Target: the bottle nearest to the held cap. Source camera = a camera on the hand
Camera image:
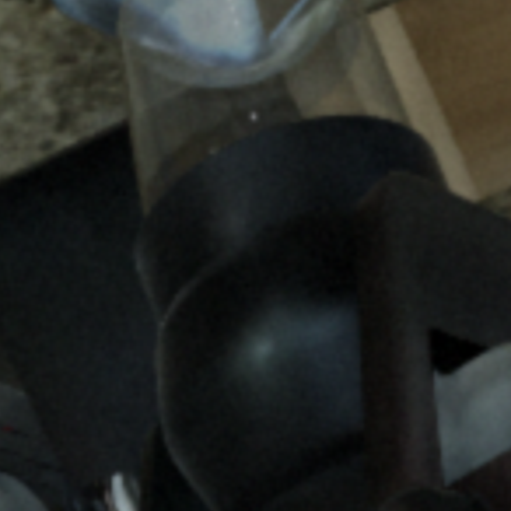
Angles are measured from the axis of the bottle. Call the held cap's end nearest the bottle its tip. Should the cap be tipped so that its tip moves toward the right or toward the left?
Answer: Its tip should move toward the right.
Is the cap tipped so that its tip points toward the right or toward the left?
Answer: Its tip points toward the left.
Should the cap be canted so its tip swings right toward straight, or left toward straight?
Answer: Right
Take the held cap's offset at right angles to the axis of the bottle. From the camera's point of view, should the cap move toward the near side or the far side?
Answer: Toward the far side.
